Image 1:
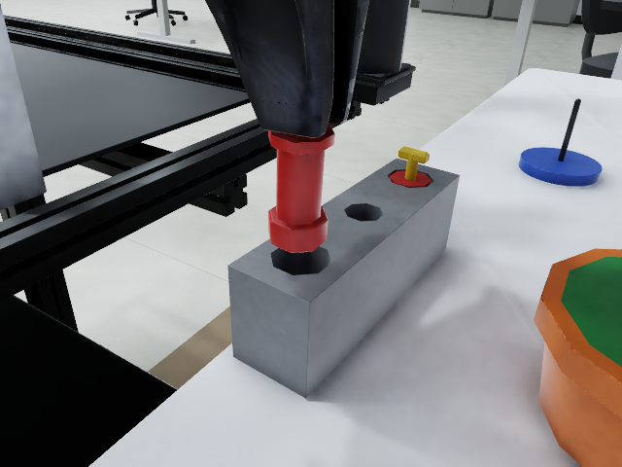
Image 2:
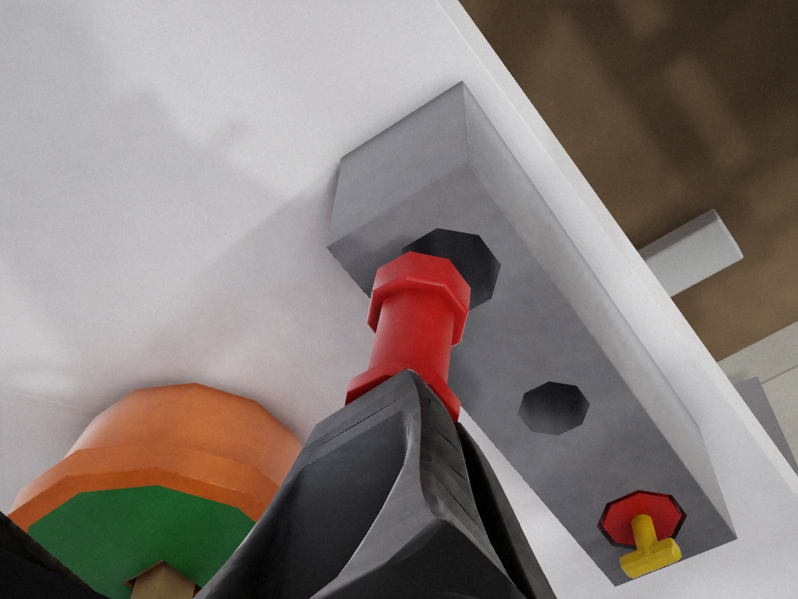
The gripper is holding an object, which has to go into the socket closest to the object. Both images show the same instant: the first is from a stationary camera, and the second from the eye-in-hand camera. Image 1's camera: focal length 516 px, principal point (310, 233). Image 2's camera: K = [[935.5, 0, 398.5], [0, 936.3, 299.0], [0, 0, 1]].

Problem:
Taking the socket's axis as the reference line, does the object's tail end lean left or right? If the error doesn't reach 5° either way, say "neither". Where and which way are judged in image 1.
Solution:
neither
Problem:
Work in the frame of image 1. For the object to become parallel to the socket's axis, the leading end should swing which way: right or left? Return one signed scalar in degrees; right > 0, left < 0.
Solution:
1
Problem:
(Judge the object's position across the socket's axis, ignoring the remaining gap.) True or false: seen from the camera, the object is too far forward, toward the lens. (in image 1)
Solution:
True
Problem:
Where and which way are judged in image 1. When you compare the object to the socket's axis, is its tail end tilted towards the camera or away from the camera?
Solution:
towards
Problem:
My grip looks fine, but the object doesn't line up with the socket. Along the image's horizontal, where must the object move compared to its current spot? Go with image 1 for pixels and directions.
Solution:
To the right of it.
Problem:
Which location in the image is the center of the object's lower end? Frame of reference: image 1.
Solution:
(297, 237)
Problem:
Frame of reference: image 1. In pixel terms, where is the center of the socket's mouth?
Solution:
(300, 257)
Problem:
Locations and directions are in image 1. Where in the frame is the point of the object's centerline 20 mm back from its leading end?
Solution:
(299, 186)
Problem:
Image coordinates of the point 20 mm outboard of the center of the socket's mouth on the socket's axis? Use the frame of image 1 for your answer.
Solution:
(302, 209)
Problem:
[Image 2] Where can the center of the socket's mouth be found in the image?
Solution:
(447, 273)
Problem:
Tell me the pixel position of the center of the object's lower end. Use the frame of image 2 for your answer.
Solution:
(421, 291)
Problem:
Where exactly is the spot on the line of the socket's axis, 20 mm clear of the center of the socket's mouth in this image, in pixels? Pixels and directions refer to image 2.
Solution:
(448, 328)
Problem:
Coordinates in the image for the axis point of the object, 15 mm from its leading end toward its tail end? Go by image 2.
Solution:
(413, 335)
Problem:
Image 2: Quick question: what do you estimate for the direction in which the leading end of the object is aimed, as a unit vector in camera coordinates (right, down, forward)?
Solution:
[0.11, -0.55, 0.83]
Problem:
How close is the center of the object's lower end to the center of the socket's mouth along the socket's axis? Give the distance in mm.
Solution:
12.5 mm
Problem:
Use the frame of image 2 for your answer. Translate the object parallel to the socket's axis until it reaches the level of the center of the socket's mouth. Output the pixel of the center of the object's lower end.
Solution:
(421, 259)
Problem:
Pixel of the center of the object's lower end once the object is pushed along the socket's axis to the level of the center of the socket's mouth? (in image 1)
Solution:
(296, 267)
